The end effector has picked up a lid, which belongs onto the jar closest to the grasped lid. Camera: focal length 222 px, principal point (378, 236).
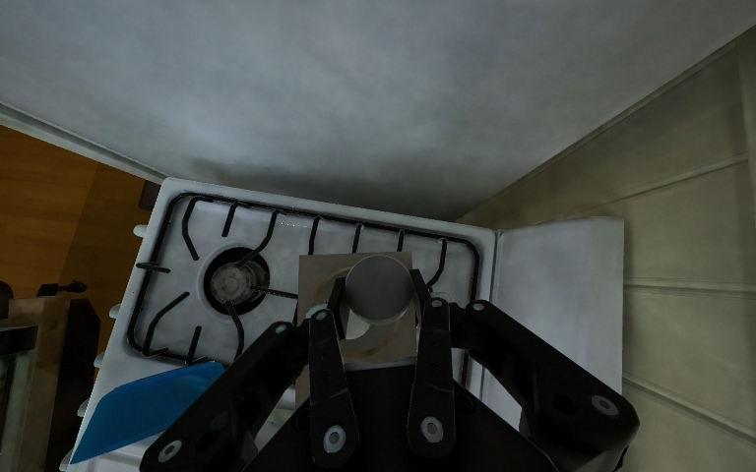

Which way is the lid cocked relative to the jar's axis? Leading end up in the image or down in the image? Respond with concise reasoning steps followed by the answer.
Leading end at (379, 291)
10 mm back along its center line: (378, 287)
If it were straight, that would be at (379, 292)
The difference has a component of 5.7 px up in the image
At about 1.57 px/mm, that's 5.7 / 1.57 = 3.6 mm
Its back end leans asin(3.6 / 10) = 21° that way, so its leading end points down in the image
Answer: Down
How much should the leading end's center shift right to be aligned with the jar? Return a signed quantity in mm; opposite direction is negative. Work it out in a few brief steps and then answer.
Leading end at (379, 291), jar at (348, 314)
Gap along the axis ≈ 32.8 mm
Pushed straight on, it lands at (379, 287)
Its miss has a component of 30.8 px right
Scale that way ≈ 1.2 px/mm
Offset = 30.8 / 1.2 = 25.7 mm
Answer: -25.7
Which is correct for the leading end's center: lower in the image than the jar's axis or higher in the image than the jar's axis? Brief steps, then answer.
Leading end at (379, 291), jar at (348, 314)
Gap along the axis ≈ 32.8 mm
Pushed straight on, it lands at (379, 287)
Its miss has a component of 27.6 px up in the image
Scale that way ≈ 1.23 px/mm
Offset = 27.6 / 1.23 = 22.4 mm
Answer: Higher
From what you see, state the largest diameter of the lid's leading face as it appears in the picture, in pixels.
64 px
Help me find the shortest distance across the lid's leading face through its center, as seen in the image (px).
63 px
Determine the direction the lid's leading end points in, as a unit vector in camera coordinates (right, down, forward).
[0.05, 0.49, 0.87]
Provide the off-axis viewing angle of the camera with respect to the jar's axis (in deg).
14°
